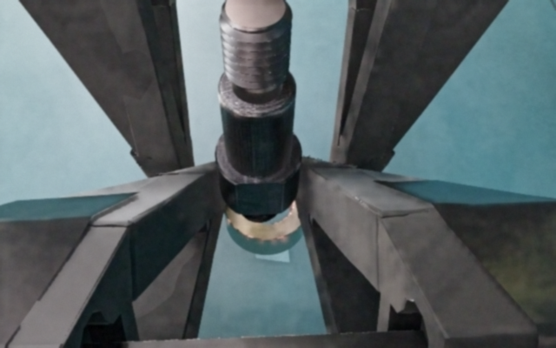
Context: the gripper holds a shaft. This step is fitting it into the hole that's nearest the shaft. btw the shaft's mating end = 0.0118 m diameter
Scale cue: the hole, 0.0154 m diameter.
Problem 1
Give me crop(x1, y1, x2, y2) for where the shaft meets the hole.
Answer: crop(100, 30, 340, 270)
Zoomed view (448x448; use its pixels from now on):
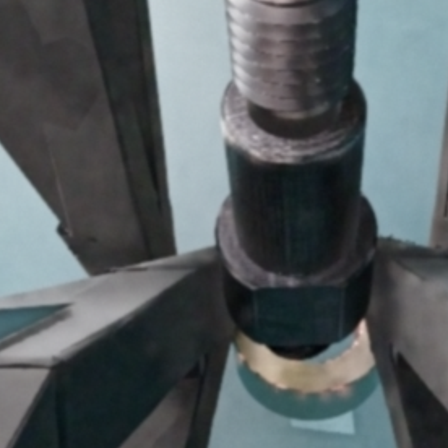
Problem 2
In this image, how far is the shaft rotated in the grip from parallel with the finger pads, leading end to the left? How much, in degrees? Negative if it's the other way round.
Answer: 0
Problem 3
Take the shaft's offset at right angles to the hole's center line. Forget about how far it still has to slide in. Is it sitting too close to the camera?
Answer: Yes
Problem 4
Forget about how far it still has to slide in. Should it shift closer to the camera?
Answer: No
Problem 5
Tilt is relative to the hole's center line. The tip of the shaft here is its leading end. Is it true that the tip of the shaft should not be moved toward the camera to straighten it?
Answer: No
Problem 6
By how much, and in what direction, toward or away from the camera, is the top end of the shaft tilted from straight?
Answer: 2° toward the camera
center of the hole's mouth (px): (311, 319)
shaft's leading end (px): (297, 328)
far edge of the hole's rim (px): (312, 277)
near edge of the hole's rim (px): (311, 363)
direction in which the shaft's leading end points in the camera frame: [-0.02, 0.53, 0.85]
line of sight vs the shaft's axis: 28°
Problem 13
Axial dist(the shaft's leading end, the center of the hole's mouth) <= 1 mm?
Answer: no
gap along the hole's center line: 4.3 mm
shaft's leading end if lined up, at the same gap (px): (312, 304)
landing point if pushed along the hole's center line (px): (297, 343)
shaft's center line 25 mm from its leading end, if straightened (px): (297, 227)
